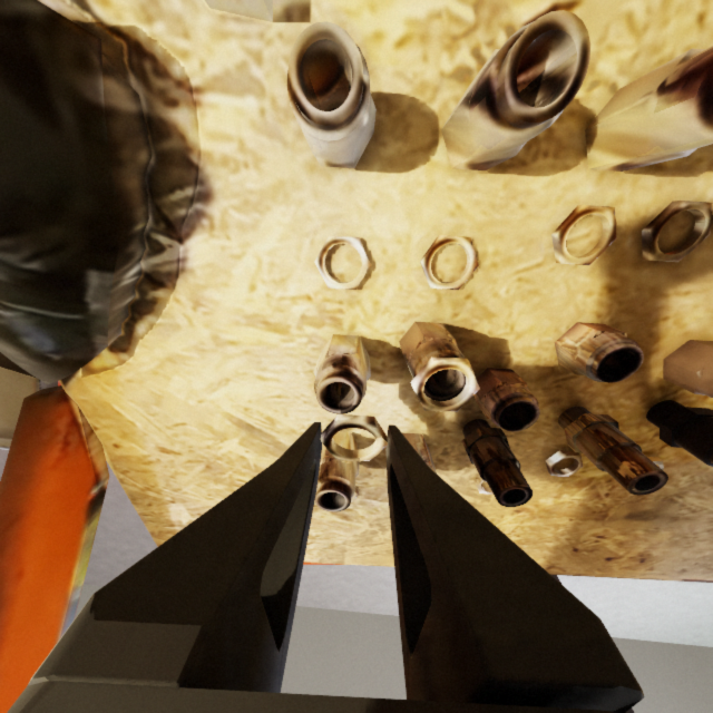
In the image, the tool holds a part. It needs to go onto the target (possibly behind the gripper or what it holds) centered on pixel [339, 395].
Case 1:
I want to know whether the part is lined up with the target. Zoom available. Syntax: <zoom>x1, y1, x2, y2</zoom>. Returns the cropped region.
<zoom>310, 350, 430, 470</zoom>
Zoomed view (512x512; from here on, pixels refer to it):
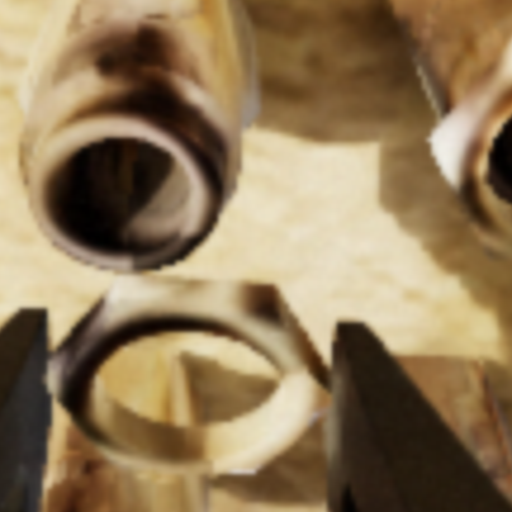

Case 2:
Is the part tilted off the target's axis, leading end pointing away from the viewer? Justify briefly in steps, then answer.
Leading end at (190, 366)
10 mm back along its center line: (186, 452)
If it were straight, that would be at (187, 443)
The difference has a component of 10.3 px away from the viewer
At about 7.85 px/mm, that's 10.3 / 7.85 = 1.3 mm
Its tail end leans asin(1.3 / 10) = 7° that way, so its leading end points toward the viewer
Final answer: No

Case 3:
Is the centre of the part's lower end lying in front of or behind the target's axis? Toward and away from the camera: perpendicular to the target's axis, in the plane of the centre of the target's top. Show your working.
Leading end at (190, 366), target at (124, 194)
Gap along the axis ≈ 12.9 mm
Pushed straight on, it lands at (194, 284)
Its miss has a component of 82.8 px away from the viewer
Scale that way ≈ 7.43 px/mm
Offset = 82.8 / 7.43 = 11.1 mm
Final answer: Behind

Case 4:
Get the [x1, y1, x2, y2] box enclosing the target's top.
[25, 109, 223, 273]

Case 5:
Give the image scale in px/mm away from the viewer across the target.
7.7

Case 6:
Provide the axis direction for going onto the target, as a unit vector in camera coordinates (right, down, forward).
[0.02, -0.44, 0.90]

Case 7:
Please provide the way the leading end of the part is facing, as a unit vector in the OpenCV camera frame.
[0.03, -0.55, 0.83]

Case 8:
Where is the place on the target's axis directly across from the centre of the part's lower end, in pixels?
(113, 271)
